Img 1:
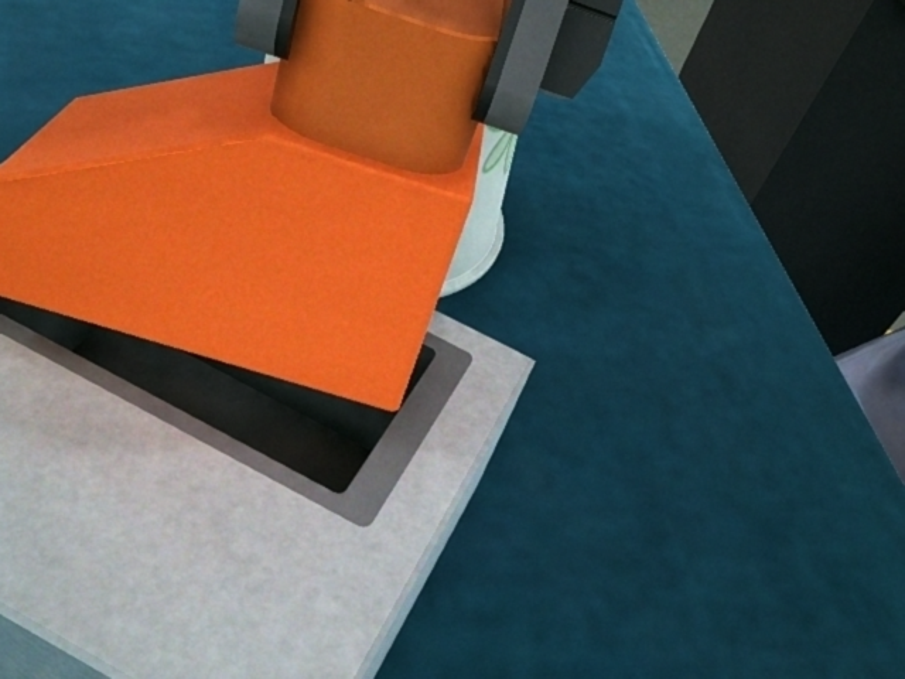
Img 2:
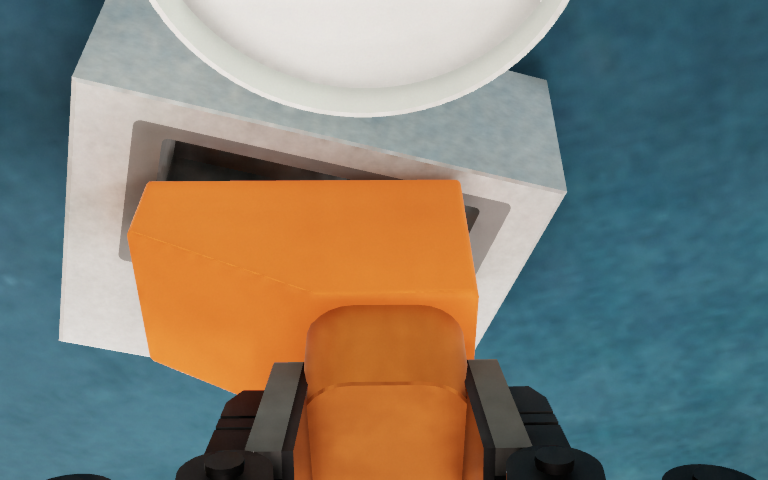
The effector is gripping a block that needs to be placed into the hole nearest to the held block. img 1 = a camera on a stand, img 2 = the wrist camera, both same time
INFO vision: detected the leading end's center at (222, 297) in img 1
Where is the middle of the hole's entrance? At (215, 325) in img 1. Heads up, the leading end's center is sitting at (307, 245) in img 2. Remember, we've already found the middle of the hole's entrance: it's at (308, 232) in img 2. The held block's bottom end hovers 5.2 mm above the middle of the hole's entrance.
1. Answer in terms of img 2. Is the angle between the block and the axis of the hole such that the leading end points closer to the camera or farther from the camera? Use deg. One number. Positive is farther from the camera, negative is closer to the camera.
+11
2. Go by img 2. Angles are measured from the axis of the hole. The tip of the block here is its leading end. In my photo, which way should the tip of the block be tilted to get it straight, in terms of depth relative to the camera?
Toward the camera
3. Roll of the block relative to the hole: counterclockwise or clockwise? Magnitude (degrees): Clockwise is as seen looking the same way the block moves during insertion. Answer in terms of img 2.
16 degrees counterclockwise
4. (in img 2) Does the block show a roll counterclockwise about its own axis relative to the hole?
yes
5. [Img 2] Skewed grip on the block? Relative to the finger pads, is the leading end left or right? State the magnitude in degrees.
0 degrees
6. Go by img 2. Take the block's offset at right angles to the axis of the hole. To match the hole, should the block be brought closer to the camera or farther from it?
Farther
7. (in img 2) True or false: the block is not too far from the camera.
True
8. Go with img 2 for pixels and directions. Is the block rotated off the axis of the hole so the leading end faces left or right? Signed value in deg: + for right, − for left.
0
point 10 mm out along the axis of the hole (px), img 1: (220, 282)
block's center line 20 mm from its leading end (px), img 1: (243, 191)
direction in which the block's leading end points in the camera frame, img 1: [-0.29, 0.78, 0.56]
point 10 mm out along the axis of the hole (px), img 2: (304, 266)
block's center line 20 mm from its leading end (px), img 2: (301, 303)
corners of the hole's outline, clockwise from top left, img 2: (162, 137), (481, 208), (429, 312), (145, 255)
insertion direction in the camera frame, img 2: [0.02, -0.71, 0.70]
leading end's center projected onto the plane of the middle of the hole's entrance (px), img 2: (309, 227)
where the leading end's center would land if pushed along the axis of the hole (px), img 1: (219, 319)
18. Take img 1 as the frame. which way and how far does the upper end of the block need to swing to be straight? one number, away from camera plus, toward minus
-10°
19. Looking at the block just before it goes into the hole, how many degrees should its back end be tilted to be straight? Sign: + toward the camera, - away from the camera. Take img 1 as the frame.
+10°
